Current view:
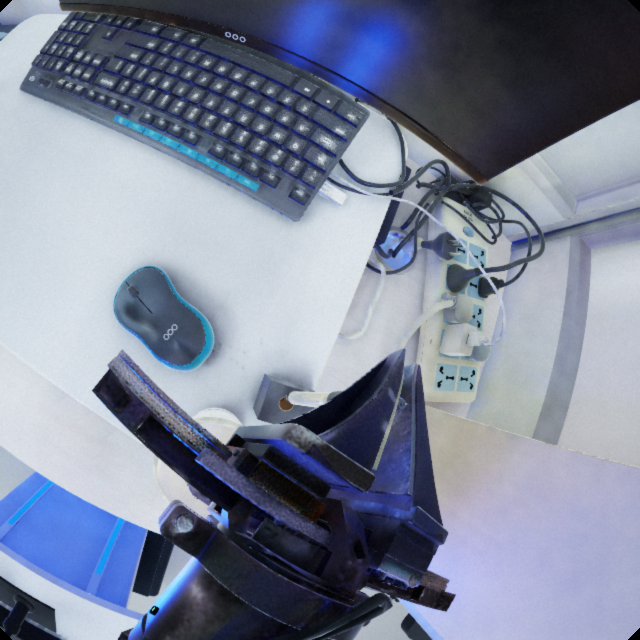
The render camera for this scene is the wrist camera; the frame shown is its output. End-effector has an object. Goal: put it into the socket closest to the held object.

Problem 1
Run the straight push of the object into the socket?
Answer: No. Swing the object's tail end 7° left and 10° down in the image, pivoting on its leading end. Shift the object 2.3 mm left and 5.5 mm down in the image. Then guide it straight in.
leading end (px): [289, 397]
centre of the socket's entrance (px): [286, 403]
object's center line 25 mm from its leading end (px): [300, 398]
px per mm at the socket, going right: 1.3
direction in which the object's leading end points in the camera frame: [-0.41, 0.21, 0.89]

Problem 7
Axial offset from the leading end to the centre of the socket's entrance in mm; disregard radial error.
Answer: Hard to tell from this far: probably 0 to 19 mm. A closer look would help.
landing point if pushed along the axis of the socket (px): [289, 396]
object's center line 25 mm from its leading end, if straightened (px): [297, 404]
